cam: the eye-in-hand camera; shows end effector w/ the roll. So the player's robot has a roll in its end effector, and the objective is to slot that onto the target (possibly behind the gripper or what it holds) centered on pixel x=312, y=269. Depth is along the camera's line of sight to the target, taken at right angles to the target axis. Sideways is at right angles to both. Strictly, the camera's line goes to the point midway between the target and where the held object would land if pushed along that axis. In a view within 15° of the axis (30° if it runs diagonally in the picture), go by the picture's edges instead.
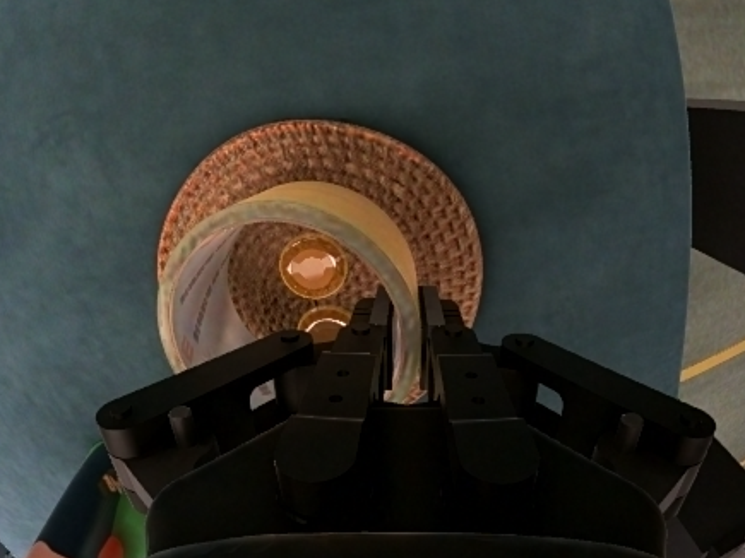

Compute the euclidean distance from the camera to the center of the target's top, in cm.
19.0 cm
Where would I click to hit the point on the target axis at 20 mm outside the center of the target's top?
(306, 287)
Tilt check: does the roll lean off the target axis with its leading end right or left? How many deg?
right, 5.1°
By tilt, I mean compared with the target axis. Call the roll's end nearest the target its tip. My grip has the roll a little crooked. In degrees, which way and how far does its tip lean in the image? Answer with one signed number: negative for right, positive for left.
-5.1°
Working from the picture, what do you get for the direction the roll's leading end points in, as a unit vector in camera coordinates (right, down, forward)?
[-0.03, -0.26, 0.97]
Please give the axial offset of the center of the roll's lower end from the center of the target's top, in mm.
5.0 mm
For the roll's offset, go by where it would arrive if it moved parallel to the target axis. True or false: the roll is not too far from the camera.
False
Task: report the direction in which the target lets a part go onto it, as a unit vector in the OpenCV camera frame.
[-0.10, -0.30, 0.95]
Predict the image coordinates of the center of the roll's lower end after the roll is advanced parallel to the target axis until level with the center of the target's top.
(313, 281)
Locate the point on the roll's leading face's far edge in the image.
(285, 369)
